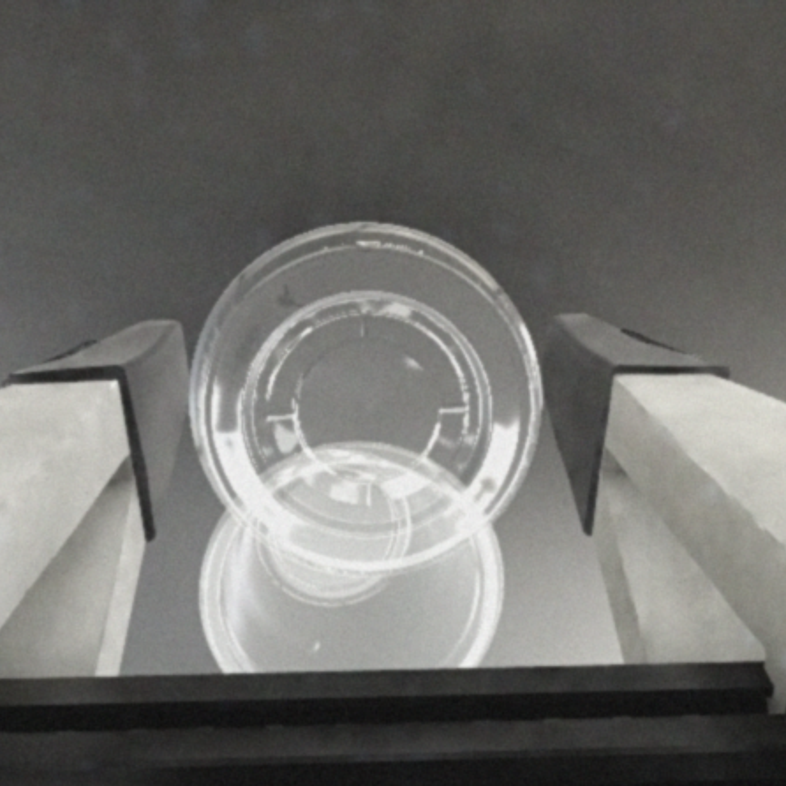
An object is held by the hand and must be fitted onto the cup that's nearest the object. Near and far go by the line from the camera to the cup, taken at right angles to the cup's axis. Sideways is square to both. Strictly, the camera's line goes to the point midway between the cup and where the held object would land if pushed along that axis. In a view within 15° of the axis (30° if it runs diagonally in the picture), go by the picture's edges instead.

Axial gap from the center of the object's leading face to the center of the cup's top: 6.5 mm
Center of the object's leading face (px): x=366, y=404
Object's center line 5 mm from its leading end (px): x=366, y=411
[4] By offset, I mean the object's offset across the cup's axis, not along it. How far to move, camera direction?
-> 26.1 mm away from the camera.
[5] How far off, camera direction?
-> 26.1 mm too close to the camera.
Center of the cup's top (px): x=355, y=593
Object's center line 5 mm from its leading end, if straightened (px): x=371, y=410
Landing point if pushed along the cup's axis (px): x=361, y=396
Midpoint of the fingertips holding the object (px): x=367, y=383
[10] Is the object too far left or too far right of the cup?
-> right
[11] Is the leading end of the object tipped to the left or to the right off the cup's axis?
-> Right
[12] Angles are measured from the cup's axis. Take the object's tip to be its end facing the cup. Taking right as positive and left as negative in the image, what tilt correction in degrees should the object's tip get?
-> -6°
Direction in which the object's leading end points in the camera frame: [-0.06, -0.19, 0.98]
